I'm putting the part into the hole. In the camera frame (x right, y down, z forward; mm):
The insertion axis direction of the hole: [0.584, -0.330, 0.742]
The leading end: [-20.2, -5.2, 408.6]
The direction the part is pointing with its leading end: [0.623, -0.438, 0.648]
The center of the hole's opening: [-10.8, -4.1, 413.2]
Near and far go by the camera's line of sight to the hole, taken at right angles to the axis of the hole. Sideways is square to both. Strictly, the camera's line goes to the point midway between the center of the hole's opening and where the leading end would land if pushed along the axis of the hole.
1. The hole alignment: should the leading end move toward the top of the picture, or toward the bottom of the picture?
down
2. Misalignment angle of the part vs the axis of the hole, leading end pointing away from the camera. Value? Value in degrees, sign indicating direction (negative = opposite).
-7
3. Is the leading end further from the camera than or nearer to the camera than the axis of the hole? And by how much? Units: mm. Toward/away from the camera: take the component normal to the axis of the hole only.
3 mm further
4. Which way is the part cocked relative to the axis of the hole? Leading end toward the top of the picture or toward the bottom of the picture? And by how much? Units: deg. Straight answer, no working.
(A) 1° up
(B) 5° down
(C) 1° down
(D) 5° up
D
